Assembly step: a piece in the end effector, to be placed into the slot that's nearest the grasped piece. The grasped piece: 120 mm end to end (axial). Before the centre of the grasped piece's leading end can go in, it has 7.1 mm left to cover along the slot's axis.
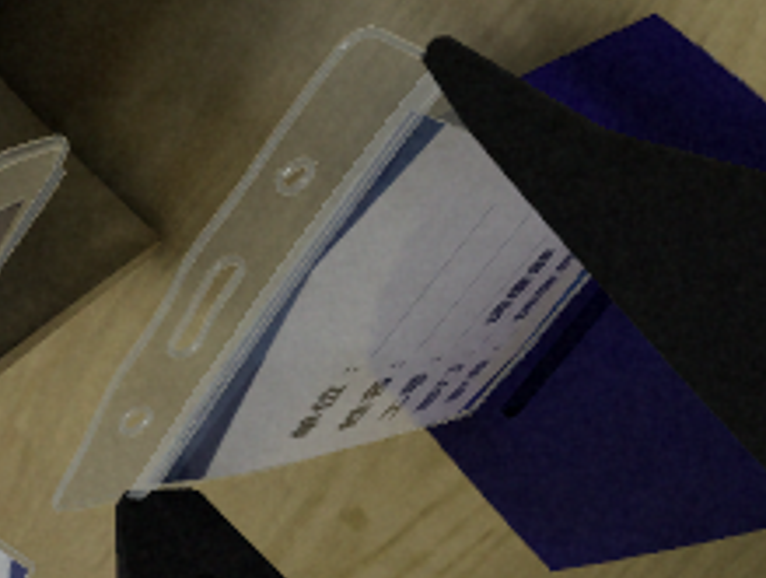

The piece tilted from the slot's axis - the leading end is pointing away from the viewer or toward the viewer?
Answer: away
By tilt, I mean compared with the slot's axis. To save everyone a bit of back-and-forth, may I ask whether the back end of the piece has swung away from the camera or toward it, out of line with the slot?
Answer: Toward
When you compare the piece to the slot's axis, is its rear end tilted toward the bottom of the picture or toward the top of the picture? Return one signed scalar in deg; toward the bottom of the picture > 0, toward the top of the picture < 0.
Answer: -1
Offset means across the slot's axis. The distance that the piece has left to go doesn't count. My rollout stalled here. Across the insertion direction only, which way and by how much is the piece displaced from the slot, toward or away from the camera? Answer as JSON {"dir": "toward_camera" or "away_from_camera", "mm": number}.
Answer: {"dir": "away_from_camera", "mm": 4.3}
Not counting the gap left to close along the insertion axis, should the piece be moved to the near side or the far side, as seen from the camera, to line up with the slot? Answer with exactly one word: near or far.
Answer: near
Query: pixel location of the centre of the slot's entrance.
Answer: [598, 304]
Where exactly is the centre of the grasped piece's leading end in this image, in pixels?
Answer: [567, 302]
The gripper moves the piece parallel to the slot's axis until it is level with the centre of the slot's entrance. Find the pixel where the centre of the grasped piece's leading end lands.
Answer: [581, 301]
